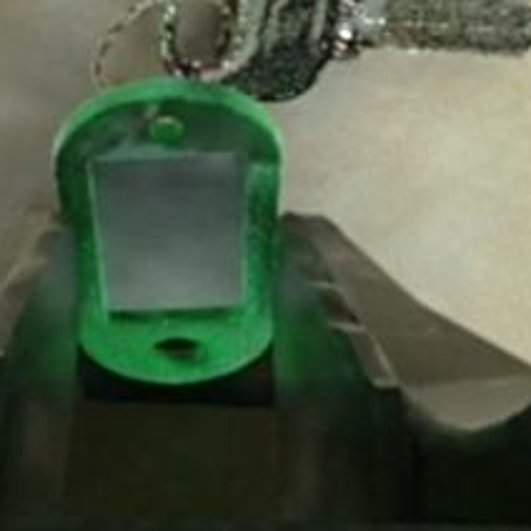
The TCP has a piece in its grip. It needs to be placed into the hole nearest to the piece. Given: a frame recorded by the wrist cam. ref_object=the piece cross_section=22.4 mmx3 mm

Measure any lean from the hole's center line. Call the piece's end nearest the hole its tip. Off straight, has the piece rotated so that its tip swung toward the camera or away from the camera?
Toward the camera
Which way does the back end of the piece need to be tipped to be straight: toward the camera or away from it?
The back end needs to be tipped toward the camera.
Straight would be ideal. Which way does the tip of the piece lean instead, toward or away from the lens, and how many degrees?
Toward the lens, 5°
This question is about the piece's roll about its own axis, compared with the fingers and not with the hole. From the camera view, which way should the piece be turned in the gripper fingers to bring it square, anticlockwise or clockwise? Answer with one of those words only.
clockwise
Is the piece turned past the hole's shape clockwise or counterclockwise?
counterclockwise
